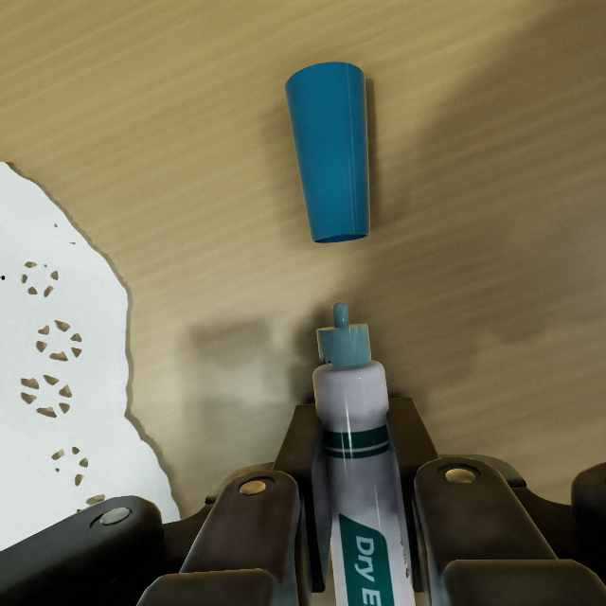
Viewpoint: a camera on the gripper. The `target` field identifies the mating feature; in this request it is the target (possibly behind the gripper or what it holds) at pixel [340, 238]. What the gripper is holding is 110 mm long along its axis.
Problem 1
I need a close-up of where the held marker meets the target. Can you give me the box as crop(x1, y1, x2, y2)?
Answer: crop(190, 150, 500, 460)
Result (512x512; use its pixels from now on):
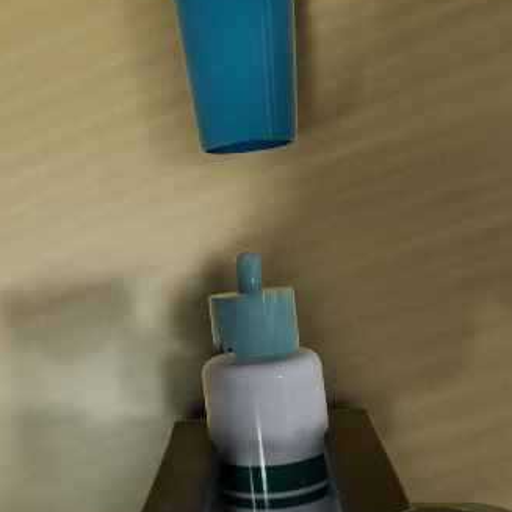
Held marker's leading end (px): x=245, y=251
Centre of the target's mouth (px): x=248, y=146
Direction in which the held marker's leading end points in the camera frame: [-0.12, -0.99, 0.00]
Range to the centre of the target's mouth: 9.5 cm
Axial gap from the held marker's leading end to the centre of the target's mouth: 14 mm
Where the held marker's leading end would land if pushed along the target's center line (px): x=235, y=150
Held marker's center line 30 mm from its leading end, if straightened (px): x=268, y=464
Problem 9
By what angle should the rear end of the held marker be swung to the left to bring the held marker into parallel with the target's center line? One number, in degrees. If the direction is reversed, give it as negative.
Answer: 0.7
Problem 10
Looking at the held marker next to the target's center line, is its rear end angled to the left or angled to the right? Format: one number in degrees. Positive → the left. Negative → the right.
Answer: -0.7
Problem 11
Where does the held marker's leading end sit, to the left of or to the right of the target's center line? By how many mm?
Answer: Left, 2 mm
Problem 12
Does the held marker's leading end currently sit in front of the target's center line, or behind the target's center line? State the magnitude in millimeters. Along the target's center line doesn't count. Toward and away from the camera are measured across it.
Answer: Behind, 2 mm
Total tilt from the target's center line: 1.3 degrees
